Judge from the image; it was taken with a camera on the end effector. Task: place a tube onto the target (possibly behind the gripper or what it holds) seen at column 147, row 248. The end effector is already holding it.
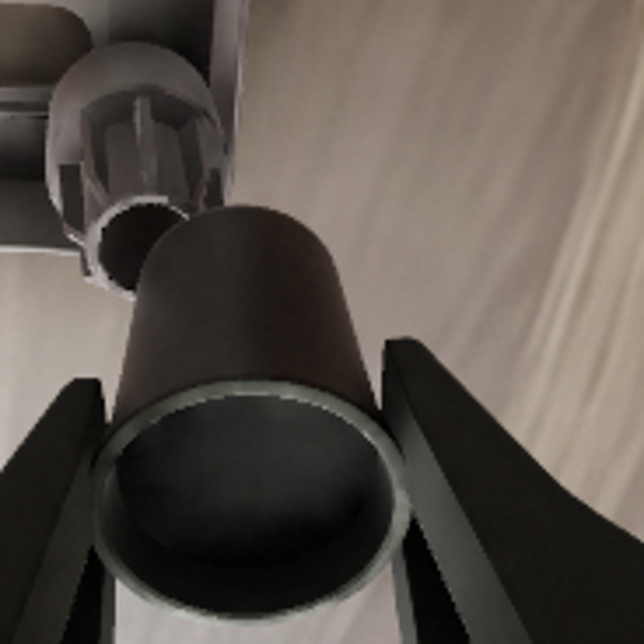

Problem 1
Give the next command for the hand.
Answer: Tilt the tube's back end 6 deg to the right, pivoting on its leading end. Move the tube 9 mm to the left and 6 mm nearer to the camera. Then guide it straight on.

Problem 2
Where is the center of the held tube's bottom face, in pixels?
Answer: (238, 289)

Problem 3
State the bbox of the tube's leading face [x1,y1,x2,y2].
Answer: [138, 199, 338, 372]

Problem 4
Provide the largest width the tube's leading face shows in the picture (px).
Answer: 200 px

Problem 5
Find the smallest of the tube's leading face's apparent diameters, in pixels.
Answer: 172 px

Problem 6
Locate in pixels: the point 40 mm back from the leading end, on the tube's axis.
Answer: (248, 515)

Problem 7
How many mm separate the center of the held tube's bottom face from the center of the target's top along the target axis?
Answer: 4 mm

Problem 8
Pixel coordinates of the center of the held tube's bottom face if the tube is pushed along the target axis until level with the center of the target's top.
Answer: (234, 273)
